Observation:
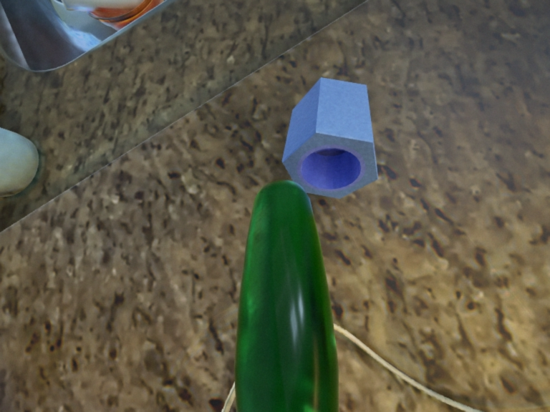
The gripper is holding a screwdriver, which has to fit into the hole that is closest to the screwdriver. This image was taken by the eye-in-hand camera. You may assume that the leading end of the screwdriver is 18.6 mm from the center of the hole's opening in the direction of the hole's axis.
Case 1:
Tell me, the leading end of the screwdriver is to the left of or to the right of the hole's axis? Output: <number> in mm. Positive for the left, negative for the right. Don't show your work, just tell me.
17
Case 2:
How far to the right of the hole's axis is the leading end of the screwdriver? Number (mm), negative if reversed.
-17
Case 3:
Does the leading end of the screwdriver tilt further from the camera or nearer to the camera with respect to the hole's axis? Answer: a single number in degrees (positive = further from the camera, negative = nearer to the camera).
-1
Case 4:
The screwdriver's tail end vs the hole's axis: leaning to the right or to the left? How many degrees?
right, 10°
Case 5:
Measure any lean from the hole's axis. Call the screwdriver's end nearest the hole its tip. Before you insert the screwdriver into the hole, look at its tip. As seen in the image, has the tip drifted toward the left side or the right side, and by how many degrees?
The left side, 10 degrees
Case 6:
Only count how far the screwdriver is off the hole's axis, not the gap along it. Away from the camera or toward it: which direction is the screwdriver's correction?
Away from the camera.
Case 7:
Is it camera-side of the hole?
Yes.
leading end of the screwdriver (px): [281, 191]
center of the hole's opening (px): [329, 171]
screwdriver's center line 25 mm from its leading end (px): [283, 260]
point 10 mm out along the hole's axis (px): [329, 189]
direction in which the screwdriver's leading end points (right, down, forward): [-0.01, -0.84, 0.55]
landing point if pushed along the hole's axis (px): [288, 154]
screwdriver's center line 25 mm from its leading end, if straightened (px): [268, 259]
